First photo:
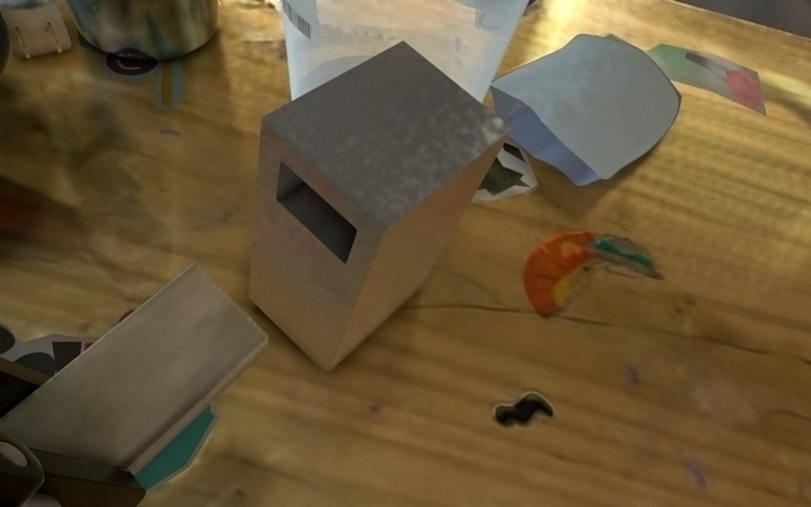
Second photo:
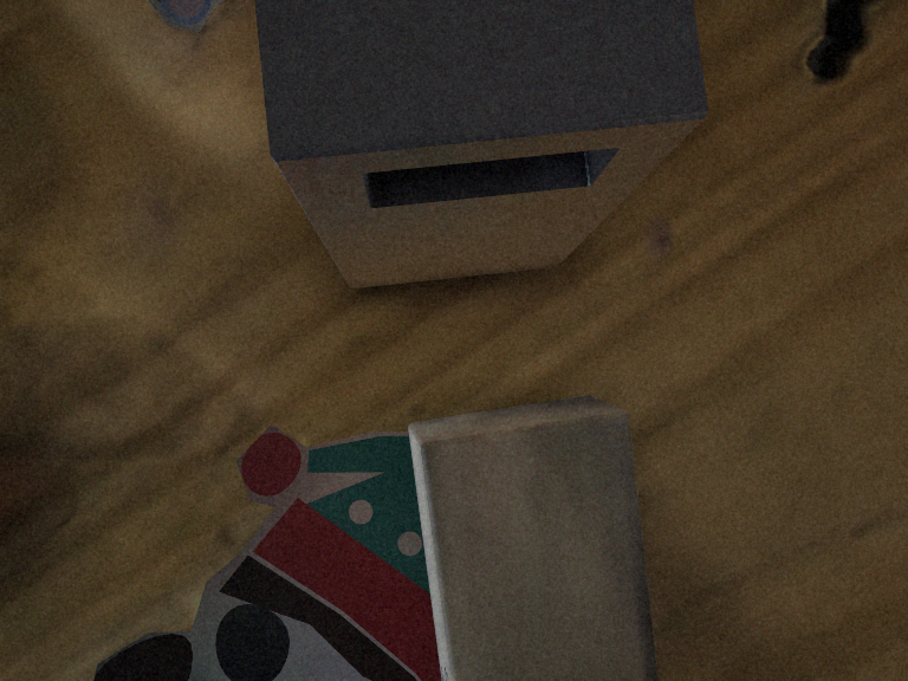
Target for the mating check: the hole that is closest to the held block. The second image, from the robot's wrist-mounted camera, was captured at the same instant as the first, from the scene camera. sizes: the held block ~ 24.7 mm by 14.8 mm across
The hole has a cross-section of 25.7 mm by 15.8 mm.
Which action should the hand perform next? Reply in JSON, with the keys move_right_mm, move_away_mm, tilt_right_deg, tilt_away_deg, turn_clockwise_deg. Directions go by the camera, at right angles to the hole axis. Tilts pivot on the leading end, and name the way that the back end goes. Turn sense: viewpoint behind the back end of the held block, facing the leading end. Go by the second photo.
{"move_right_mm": 0.1, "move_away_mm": -14.9, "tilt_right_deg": 0, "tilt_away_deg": -9, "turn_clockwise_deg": -6}

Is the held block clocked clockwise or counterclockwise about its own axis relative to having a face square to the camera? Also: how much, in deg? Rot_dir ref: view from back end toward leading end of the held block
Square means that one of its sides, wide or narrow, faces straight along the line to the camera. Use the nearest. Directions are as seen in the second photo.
11° clockwise

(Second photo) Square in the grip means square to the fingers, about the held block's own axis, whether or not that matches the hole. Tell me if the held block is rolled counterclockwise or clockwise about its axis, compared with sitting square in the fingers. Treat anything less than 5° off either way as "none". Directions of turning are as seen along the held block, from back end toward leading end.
Clockwise
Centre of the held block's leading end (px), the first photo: (233, 307)
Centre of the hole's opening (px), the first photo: (314, 213)
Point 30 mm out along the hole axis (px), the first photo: (213, 284)
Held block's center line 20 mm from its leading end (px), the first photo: (164, 366)
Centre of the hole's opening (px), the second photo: (486, 180)
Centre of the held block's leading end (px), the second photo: (513, 416)
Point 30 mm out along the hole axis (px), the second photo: (519, 461)
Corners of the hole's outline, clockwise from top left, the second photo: (361, 173), (621, 147), (591, 186), (370, 208)
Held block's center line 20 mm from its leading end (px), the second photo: (532, 575)
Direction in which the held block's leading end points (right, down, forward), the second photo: [-0.13, -0.99, -0.10]
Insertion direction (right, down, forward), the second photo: [-0.11, -0.99, 0.07]
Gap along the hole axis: 25.7 mm
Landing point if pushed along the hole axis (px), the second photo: (488, 208)
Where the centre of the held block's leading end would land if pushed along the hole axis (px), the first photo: (310, 249)

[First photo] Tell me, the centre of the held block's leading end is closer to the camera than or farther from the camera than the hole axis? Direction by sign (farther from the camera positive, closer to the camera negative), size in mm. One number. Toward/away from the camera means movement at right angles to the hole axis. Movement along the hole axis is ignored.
13.2

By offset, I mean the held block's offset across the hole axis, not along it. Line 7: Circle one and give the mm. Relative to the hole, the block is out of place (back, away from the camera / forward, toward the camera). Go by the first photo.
Back, away from the camera, 13.2 mm
